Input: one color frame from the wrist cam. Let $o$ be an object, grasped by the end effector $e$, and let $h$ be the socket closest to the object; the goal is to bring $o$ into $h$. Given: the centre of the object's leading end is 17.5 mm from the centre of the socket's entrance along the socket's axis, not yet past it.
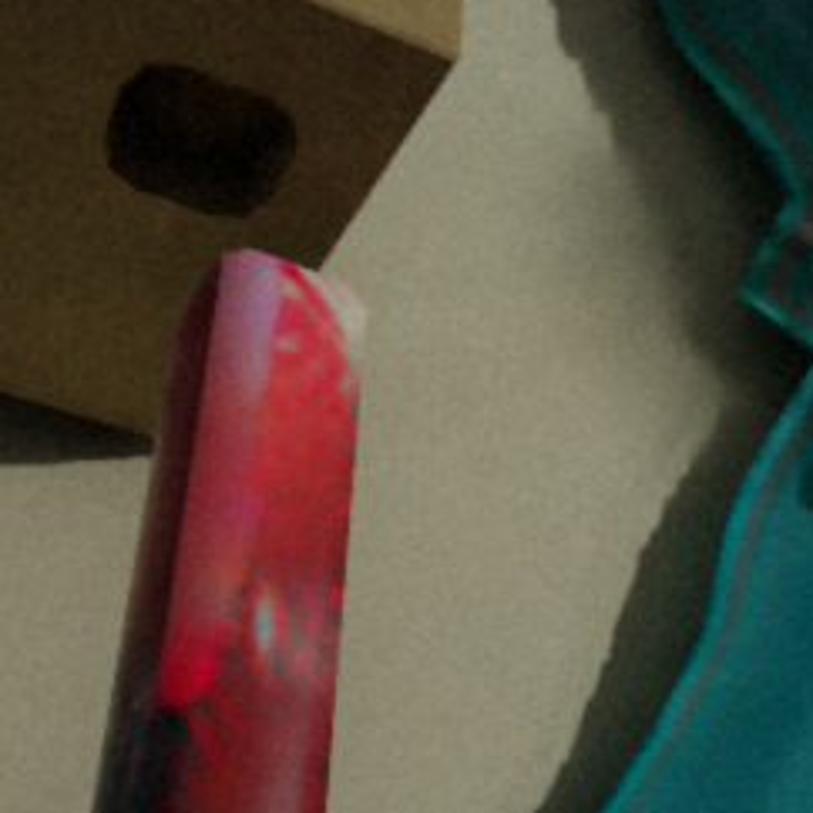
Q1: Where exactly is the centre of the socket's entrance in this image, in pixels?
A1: [199, 145]
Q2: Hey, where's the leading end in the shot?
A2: [274, 297]
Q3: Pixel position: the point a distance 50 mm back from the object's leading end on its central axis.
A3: [227, 664]
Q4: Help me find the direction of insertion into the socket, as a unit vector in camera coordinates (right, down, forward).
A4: [0.11, -0.90, 0.42]
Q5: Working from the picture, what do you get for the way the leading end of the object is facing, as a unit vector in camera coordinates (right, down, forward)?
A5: [0.11, -0.89, 0.44]
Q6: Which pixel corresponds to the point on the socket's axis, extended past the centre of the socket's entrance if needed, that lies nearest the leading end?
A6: [181, 253]
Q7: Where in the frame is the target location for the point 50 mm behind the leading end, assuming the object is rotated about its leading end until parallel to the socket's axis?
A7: [230, 667]
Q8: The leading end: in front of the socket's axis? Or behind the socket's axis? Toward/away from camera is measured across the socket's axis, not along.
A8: behind
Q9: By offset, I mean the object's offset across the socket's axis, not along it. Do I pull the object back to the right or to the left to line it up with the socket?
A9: left
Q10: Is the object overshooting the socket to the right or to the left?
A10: right
